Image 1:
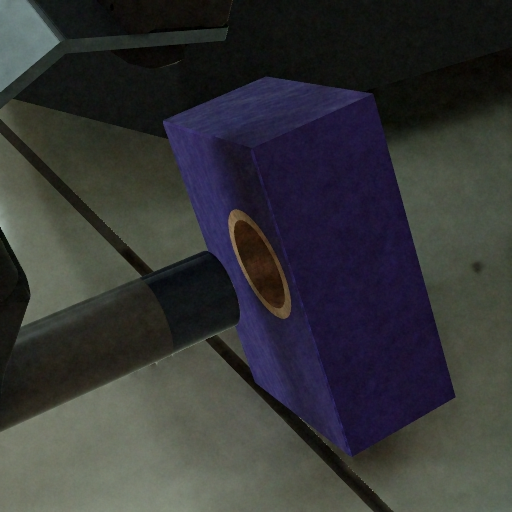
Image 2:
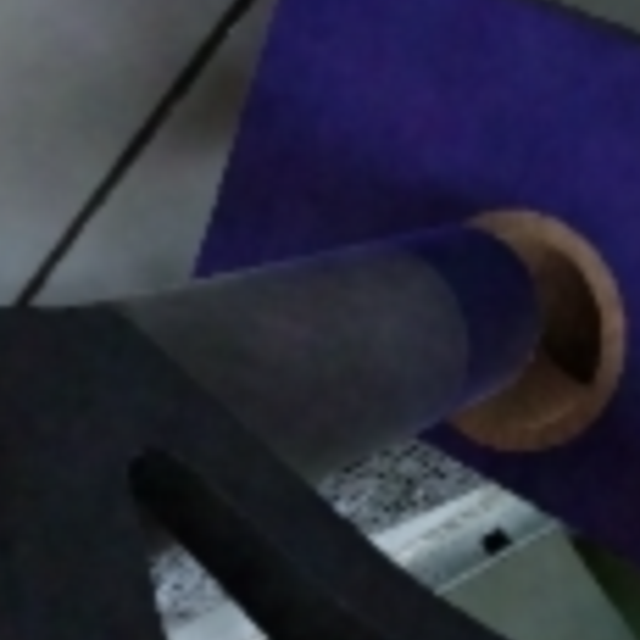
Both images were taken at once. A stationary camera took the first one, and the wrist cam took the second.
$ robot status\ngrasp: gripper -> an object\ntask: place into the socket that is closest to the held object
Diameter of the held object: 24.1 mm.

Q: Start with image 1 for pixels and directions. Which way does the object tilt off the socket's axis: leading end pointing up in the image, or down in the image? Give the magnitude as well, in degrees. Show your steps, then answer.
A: Leading end at (220, 288)
50 mm back along its center line: (63, 356)
If it were straight, that would be at (65, 364)
The difference has a component of 8.2 px up in the image
At about 3.6 px/mm, that's 8.2 / 3.6 = 2.3 mm
Its tail end leans asin(2.3 / 50) = 3° that way, so its leading end points down in the image
Answer: down, 3 degrees
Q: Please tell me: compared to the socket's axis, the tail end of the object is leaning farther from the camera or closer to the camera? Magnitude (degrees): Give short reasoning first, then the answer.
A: If it were straight, the object would be seen about 75° from end-on
It's seen about 71° from end-on
Its tail end leans 75 - 71 = 4° closer to the camera, so its leading end points farther from the camera
Answer: closer, 4 degrees
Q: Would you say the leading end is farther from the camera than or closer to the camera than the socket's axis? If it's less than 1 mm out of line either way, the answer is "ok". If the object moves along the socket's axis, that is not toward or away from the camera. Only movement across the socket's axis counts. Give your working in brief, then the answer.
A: Image 1: leading end at (220, 288), socket at (258, 264)
Image 2: leading end at (461, 311), socket at (512, 331)
Let g be the gap along the axis, d the offset away from image 1's camera, and s the offset downward in image 1
s ≈ 1.2 mm
In image 1 it looks 13.2 mm out along the axis: 0.95 g + 0.31 d = 13.2
In image 2 it looks -4.4 mm across the axis (down is positive): -0.96 d - 0.27 s = -4.4
Solving: g = 12.5 mm, d = 4.2 mm
Answer: farther
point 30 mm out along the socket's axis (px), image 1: (169, 308)
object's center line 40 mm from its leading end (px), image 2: (296, 370)
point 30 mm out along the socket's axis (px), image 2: (401, 360)
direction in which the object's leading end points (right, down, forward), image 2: [0.58, -0.02, 0.82]
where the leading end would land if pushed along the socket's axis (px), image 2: (504, 302)
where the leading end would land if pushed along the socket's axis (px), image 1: (256, 270)
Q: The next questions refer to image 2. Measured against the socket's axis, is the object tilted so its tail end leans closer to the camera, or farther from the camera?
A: closer
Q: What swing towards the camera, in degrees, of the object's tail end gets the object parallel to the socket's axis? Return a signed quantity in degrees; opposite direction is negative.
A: -2
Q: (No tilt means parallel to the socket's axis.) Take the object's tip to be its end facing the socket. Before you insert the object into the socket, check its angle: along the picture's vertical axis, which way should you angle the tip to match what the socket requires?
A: Down
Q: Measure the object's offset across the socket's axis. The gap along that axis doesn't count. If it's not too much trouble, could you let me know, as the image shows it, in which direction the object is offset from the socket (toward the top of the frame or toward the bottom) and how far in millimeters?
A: Toward the top of the frame, 4.4 mm
